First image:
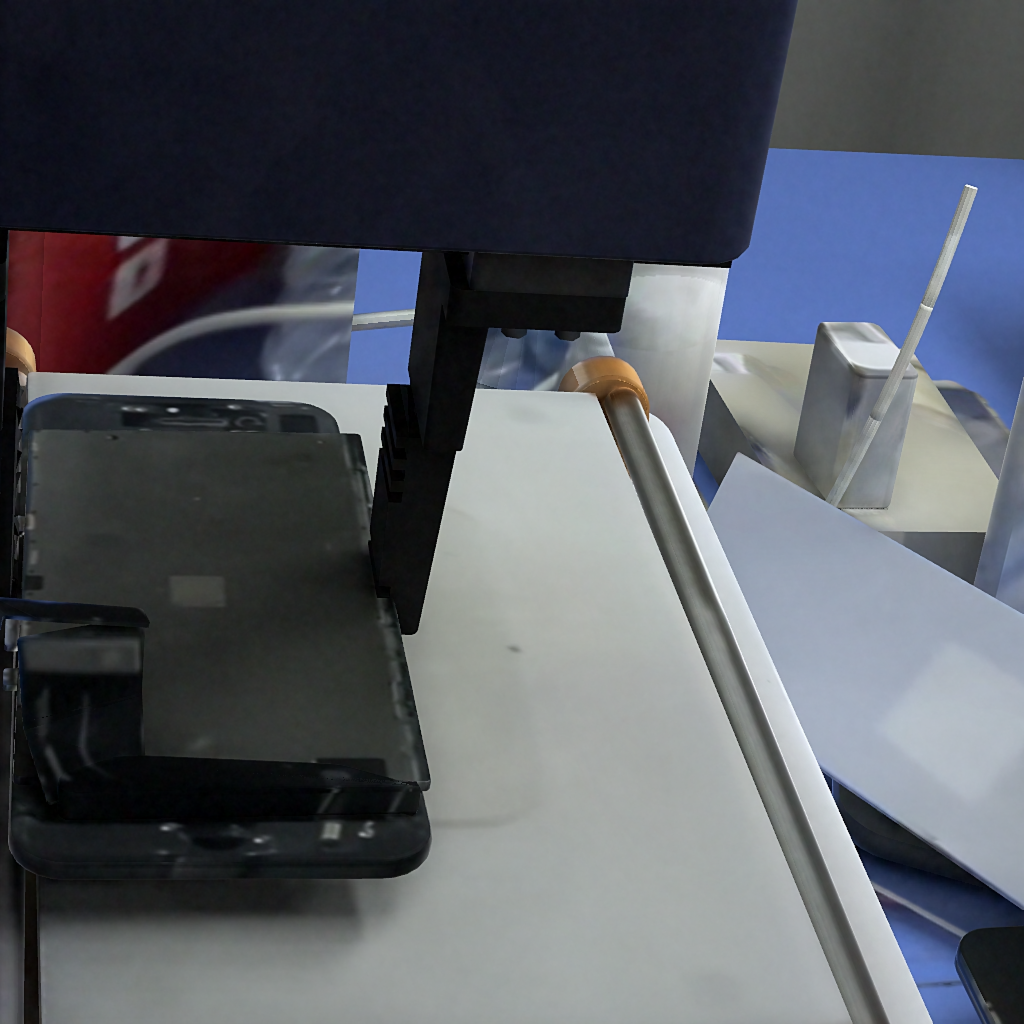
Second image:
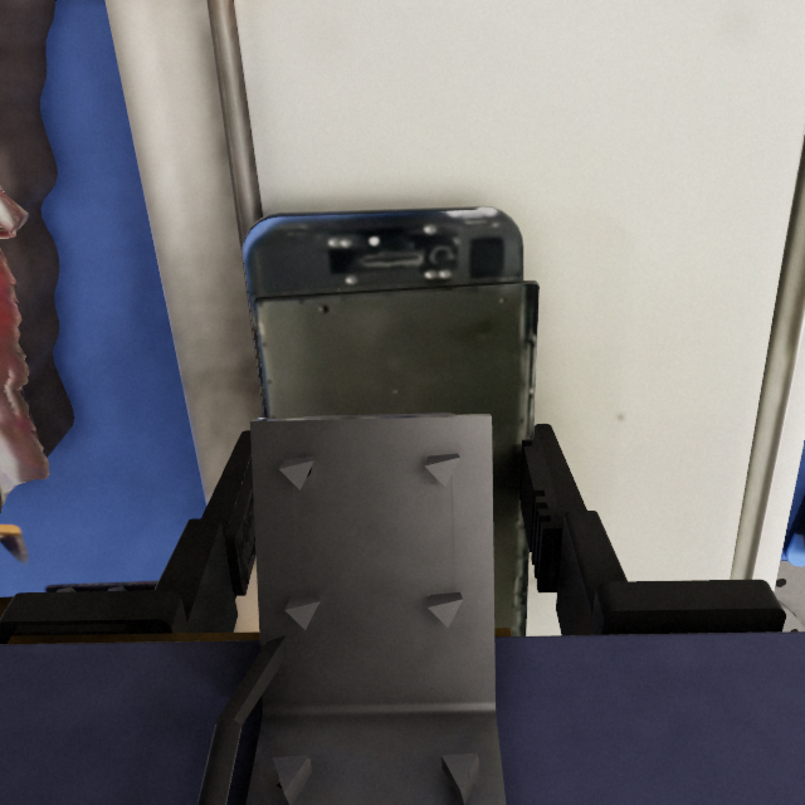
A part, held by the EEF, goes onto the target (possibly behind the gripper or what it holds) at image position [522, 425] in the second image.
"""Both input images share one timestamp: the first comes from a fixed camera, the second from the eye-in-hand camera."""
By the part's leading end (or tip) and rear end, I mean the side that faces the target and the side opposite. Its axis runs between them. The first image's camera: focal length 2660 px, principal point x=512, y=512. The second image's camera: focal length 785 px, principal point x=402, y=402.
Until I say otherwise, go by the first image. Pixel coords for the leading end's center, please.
x=199, y=617
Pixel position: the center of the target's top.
x=376, y=649
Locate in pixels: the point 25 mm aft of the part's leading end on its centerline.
x=209, y=482
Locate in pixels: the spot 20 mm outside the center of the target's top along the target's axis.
x=387, y=546
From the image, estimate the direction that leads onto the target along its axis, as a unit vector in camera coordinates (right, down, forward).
[-0.12, 0.86, 0.49]
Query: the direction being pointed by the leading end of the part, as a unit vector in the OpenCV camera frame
[-0.12, 0.85, 0.52]
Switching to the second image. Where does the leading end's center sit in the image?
x=398, y=483
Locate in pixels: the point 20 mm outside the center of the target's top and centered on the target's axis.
x=533, y=469
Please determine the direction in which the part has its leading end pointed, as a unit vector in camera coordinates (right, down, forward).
[0.01, -0.47, 0.88]
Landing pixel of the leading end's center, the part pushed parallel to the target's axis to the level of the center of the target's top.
x=398, y=459
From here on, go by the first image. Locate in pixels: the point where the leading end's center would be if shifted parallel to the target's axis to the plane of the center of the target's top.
x=195, y=675
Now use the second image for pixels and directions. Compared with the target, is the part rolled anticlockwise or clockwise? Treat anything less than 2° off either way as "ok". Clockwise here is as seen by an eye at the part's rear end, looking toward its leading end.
ok
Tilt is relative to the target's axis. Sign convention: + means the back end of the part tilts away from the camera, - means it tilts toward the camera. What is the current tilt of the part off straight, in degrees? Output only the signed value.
+2
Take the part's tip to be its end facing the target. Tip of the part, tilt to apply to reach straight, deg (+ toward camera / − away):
-2°
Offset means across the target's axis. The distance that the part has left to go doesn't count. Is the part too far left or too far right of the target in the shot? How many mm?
Left, 31 mm
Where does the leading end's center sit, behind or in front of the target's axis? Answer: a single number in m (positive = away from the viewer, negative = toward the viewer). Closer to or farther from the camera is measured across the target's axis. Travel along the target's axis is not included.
0.006
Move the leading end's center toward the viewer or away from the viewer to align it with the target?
toward
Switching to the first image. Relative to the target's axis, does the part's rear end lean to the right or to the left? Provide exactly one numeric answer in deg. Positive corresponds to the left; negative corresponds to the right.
0
